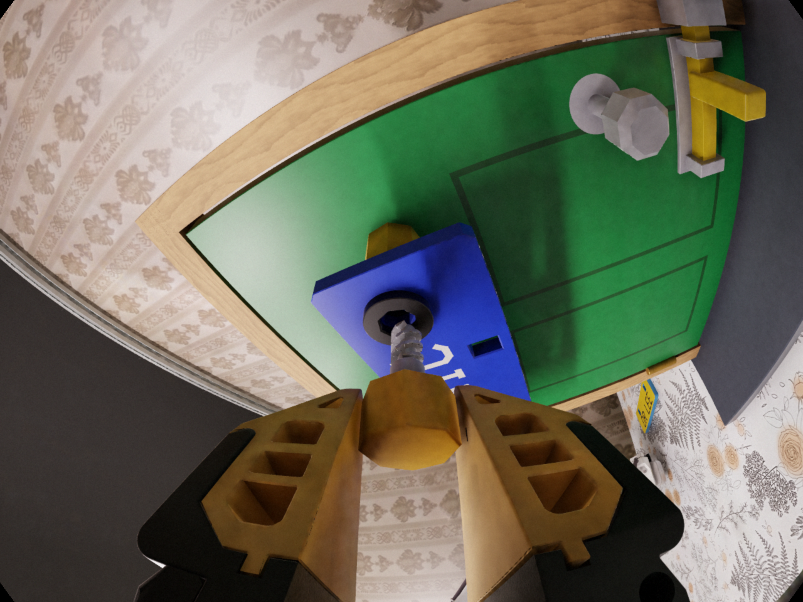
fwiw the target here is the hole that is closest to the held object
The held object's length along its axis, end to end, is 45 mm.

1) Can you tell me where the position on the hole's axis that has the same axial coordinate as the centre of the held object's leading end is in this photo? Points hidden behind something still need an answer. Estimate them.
[398, 327]

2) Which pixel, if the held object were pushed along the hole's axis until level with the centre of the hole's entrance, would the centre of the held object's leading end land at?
[406, 326]

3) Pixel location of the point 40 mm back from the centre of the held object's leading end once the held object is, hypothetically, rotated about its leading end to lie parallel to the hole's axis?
[411, 441]

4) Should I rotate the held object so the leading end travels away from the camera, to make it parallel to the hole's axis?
no

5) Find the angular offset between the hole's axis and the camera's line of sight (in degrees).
47 degrees

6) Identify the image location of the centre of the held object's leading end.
[406, 330]

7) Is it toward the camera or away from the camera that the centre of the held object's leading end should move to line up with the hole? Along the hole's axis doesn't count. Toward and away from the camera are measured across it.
toward

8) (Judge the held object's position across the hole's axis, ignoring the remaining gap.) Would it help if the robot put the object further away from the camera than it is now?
No

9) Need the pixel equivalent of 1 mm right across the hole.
3.0
